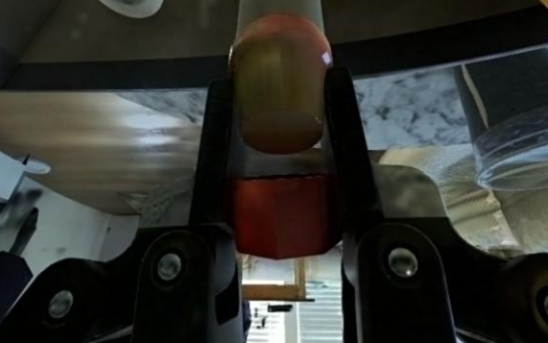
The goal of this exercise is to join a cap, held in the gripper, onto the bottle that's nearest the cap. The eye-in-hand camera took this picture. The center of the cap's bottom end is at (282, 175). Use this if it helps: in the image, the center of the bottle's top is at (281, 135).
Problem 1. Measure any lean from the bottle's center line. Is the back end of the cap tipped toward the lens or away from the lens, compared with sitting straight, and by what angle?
Away from the lens, 27°

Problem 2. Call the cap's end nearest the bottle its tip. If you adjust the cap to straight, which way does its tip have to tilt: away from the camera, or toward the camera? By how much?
Away from the camera, 27 degrees

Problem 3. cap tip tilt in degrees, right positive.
-3

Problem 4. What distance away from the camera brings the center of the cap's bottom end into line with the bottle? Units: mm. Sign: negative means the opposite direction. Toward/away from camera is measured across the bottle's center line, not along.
-6.7

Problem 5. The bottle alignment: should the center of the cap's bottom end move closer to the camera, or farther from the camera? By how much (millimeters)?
closer, 6.7 mm

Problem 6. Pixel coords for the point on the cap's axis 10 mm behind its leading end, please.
(285, 220)

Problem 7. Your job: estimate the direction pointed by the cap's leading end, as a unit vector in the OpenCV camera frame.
[-0.06, -1.00, 0.05]

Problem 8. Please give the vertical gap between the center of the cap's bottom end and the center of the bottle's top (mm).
6.6 mm

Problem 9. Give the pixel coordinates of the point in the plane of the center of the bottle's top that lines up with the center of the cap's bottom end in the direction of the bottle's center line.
(282, 150)
